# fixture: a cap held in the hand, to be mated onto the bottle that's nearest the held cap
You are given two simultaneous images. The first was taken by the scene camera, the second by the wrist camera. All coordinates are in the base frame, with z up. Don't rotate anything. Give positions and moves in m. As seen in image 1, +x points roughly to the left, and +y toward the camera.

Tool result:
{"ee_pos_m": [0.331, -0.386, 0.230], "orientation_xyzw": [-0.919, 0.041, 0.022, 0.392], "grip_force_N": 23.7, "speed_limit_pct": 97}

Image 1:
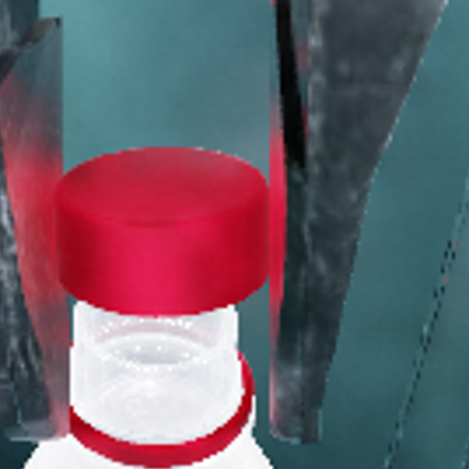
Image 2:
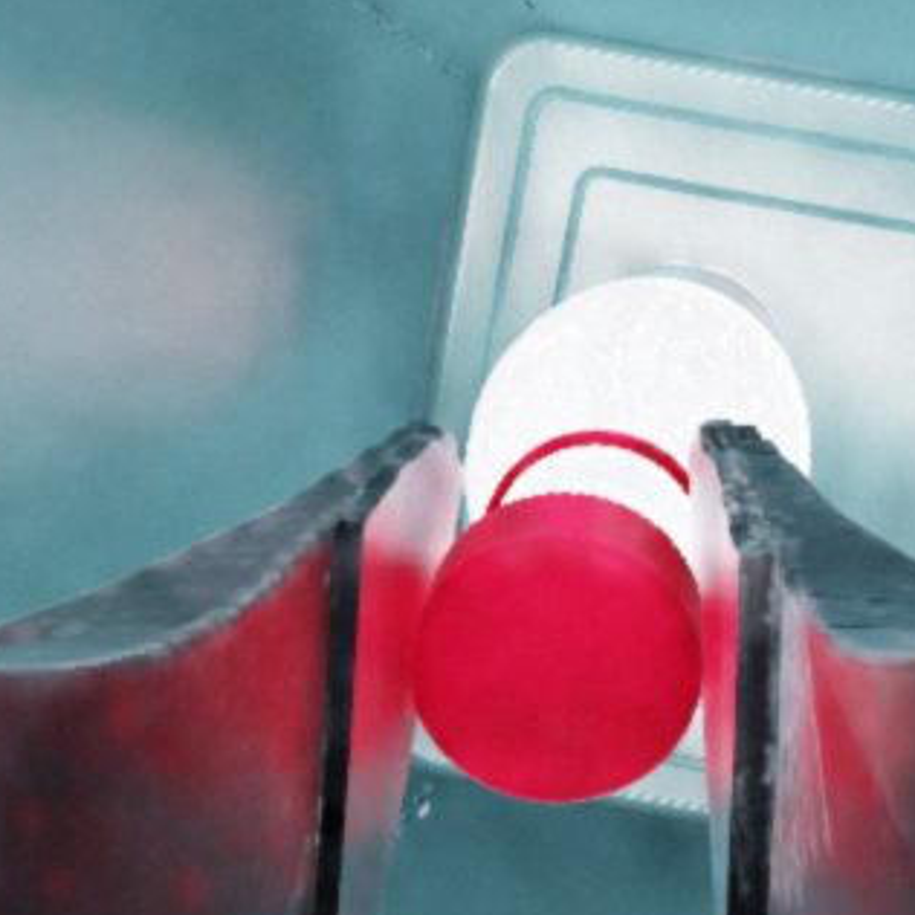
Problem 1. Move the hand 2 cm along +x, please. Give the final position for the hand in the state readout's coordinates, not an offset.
[0.351, -0.386, 0.230]

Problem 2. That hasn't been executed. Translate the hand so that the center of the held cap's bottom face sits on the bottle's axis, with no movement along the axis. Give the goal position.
[0.332, -0.384, 0.230]
